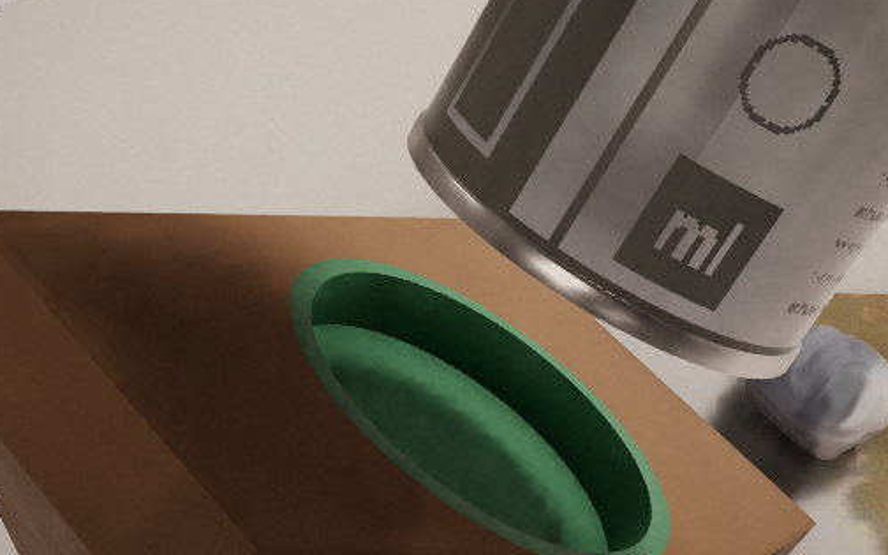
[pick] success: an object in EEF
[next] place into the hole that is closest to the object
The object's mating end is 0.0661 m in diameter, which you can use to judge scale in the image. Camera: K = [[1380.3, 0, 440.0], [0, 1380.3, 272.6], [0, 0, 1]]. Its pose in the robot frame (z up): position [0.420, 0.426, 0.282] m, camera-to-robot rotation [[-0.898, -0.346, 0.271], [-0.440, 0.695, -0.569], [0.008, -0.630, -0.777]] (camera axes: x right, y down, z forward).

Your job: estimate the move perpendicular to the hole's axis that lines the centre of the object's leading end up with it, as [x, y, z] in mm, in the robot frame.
[0.2, -8.5, -6.4]
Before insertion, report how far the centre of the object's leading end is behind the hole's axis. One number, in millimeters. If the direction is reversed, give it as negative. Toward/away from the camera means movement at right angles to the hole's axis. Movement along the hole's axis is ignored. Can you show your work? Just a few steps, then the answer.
Leading end at [600, 241], hole at [486, 401]
Gap along the axis ≈ 36.7 mm
Pushed straight in, it lands at [466, 419]
Its miss has a component of 26.3 px toward the viewer
Scale that way ≈ 2.48 px/mm
Offset = 26.3 / 2.48 = 10.6 mm
=> -10.6
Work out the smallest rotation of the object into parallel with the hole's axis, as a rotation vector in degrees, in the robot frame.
[0, -3, -3]
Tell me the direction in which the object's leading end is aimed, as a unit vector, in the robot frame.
[0.24, 0.59, -0.77]
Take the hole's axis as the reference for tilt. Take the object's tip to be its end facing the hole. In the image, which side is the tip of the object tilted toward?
Right
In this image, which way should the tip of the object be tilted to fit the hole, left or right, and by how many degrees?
Left, 4 degrees
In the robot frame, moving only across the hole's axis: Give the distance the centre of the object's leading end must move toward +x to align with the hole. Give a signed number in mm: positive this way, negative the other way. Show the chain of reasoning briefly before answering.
Move to the right ≈ 0.8 mm, along [-0.94, 0.11, -0.31]
Move away from the viewer ≈ 10.6 mm, along [0.09, -0.81, -0.58]
x: 0.8 × -0.94 + 10.6 × 0.09 = 0.2 mm
=> 0.2
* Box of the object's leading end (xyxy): [406, 122, 789, 379]
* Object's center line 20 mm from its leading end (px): [671, 129]
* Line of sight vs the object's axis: 75°
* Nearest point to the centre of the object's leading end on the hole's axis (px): [615, 230]
